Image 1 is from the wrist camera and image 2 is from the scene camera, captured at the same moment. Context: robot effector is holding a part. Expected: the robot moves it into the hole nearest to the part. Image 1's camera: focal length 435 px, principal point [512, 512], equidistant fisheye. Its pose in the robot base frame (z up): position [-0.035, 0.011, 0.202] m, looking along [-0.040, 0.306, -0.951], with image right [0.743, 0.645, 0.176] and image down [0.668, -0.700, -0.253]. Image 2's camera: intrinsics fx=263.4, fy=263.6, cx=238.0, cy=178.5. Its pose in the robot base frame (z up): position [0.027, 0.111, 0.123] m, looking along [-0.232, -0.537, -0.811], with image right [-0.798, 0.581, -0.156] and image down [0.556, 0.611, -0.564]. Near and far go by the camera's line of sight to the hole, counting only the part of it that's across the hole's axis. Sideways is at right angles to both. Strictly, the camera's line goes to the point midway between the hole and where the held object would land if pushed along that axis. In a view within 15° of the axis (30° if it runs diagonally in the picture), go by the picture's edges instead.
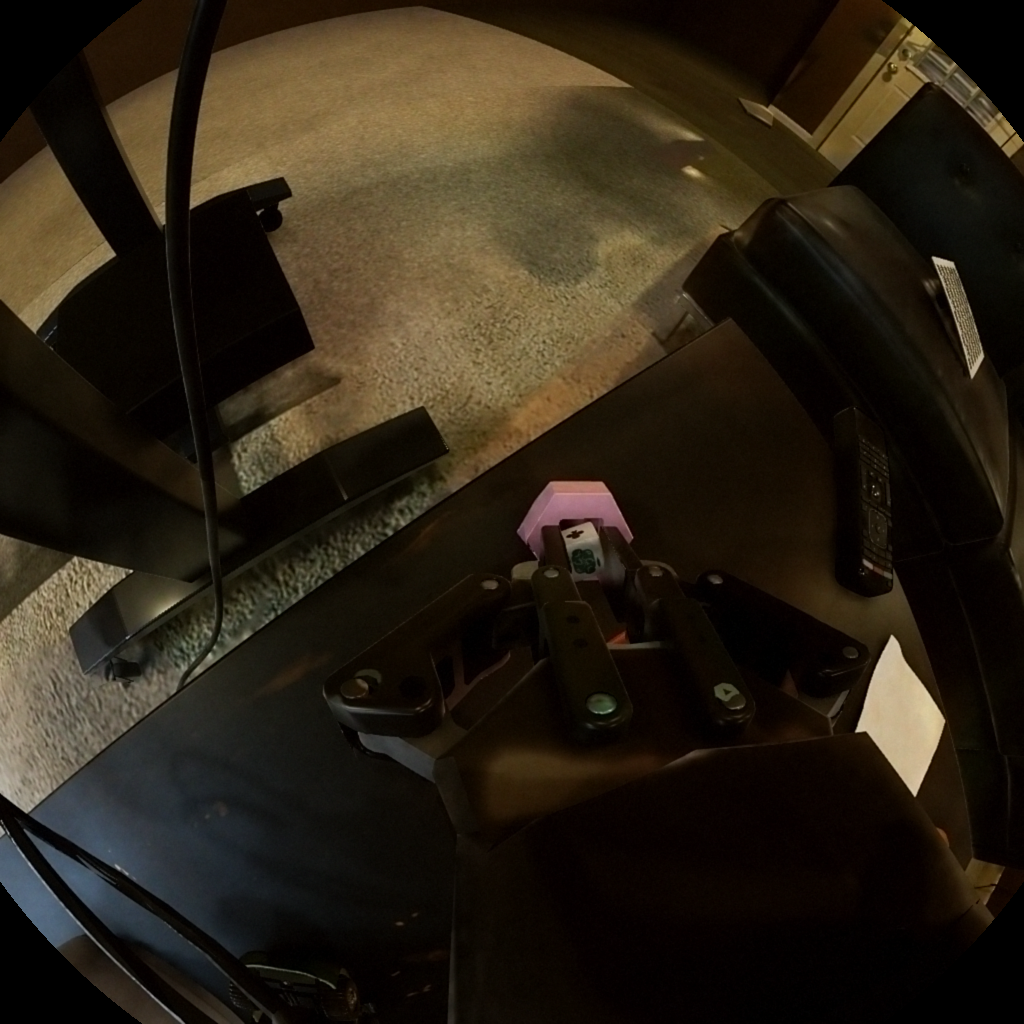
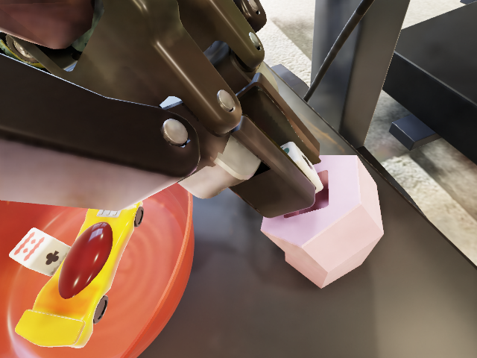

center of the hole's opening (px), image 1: [580, 539]
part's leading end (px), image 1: [577, 543]
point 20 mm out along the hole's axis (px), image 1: [588, 561]
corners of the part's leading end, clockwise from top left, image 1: [552, 532], [590, 520], [600, 555], [563, 566]
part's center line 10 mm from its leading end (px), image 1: [580, 554]
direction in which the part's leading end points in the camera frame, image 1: [-0.01, -0.36, 0.93]
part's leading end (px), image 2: [300, 188]
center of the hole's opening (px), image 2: [305, 193]
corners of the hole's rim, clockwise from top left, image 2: [287, 183], [329, 168], [328, 206], [282, 219]
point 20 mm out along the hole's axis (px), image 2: [274, 158]
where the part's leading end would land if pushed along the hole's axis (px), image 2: [303, 191]
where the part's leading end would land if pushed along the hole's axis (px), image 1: [576, 541]
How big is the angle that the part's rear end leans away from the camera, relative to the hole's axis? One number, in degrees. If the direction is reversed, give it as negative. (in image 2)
0.5
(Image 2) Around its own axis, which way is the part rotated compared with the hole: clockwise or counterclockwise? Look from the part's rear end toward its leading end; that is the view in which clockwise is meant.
counterclockwise
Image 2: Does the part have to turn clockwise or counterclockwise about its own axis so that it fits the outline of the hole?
clockwise
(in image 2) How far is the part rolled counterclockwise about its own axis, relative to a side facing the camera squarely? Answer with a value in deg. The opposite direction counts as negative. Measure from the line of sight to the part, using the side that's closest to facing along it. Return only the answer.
-15.6
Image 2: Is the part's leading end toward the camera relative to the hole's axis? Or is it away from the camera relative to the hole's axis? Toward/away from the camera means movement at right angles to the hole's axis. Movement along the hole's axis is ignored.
away
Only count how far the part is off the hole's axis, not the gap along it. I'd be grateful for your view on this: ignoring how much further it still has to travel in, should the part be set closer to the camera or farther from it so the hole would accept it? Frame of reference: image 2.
closer
